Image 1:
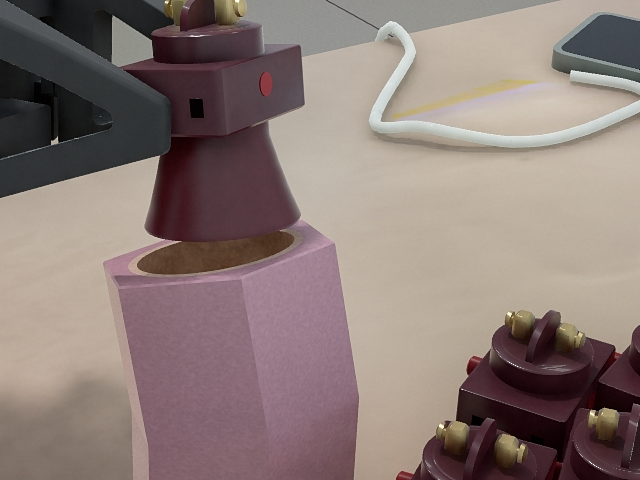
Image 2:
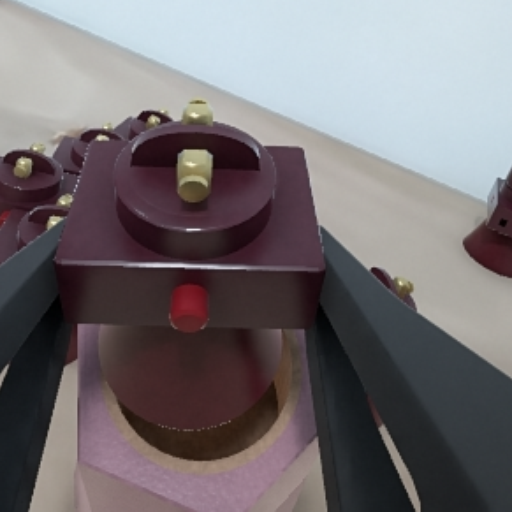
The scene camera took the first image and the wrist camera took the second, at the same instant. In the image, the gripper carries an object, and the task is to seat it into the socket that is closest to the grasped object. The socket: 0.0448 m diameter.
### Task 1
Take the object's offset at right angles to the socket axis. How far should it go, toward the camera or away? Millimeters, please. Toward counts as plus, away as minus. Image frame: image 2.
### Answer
+1.9 mm
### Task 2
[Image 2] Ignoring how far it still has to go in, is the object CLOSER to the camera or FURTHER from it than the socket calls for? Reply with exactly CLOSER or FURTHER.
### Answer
FURTHER
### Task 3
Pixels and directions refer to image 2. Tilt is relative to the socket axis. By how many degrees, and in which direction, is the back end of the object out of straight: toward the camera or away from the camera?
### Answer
5.0°, away from the camera
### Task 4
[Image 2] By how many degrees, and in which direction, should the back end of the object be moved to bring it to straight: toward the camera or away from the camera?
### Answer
5.0°, toward the camera
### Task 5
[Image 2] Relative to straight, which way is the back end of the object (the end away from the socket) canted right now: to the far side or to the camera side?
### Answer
Far side
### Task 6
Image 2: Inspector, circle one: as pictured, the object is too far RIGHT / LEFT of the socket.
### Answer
Left
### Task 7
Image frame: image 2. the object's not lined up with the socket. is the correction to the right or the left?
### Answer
to the right
